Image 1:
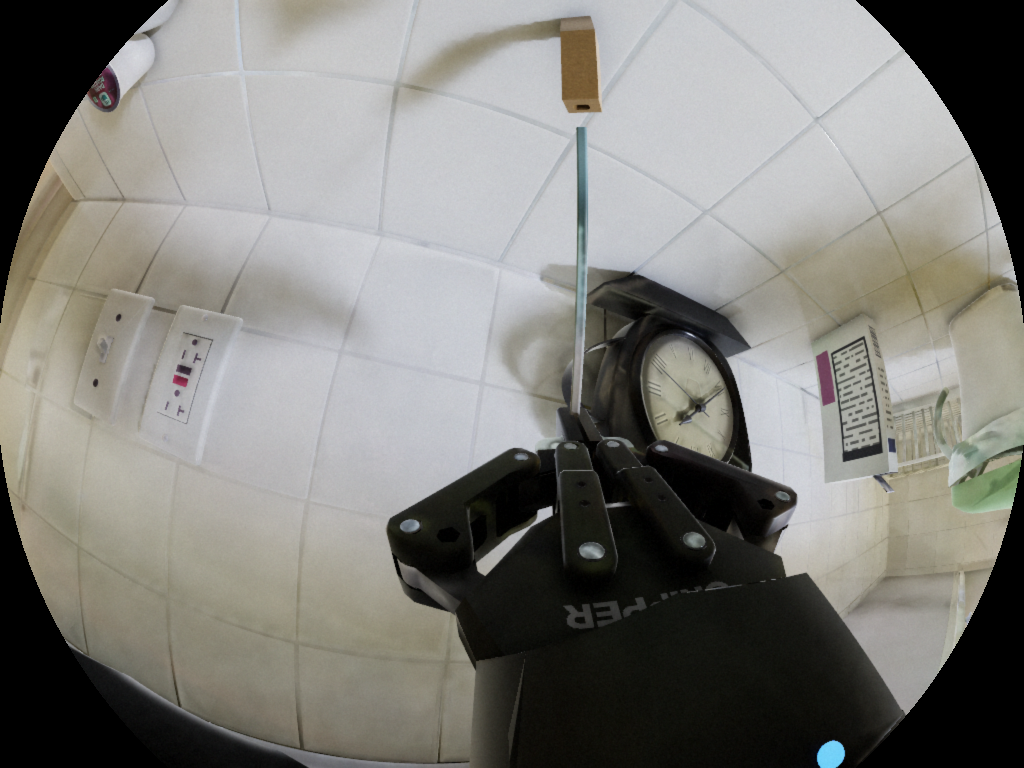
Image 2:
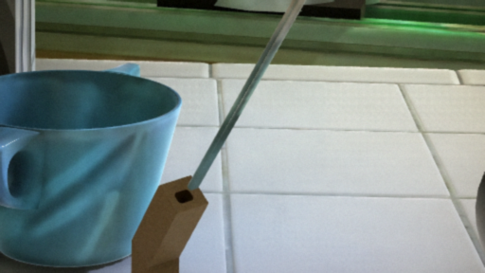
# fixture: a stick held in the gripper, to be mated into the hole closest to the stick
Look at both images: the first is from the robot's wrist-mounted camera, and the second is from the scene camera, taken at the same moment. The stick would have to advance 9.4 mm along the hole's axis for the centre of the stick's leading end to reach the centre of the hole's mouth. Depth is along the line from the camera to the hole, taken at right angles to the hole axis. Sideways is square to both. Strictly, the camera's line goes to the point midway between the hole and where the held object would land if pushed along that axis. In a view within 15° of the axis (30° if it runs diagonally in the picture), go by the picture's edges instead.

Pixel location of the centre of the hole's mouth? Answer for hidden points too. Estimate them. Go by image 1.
(581, 107)

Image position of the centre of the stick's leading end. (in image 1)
(581, 128)

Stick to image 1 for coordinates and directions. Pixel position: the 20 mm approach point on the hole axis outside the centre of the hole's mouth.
(582, 149)

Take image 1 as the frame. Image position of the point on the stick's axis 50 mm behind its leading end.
(582, 242)

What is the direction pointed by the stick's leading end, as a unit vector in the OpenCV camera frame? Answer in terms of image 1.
[0.00, -0.94, -0.33]

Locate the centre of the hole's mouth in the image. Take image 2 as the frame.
(184, 196)

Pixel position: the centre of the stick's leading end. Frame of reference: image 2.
(193, 186)

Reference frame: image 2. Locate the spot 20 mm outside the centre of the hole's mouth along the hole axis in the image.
(200, 165)

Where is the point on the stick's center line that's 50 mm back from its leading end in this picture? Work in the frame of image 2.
(238, 105)

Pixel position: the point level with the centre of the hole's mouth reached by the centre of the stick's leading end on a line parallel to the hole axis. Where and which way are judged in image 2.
(185, 200)

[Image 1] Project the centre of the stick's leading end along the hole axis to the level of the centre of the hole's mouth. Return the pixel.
(581, 109)

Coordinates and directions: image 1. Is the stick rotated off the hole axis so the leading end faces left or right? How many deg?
left, 1°

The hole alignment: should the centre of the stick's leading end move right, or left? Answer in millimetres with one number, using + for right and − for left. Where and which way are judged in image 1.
0.2

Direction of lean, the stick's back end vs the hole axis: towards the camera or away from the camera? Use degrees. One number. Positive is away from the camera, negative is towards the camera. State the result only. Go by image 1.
1

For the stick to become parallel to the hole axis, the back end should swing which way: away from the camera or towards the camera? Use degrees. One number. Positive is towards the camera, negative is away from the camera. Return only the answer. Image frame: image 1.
1

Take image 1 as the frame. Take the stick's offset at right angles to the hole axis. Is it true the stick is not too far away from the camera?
No

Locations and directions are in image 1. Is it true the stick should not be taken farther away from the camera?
Yes
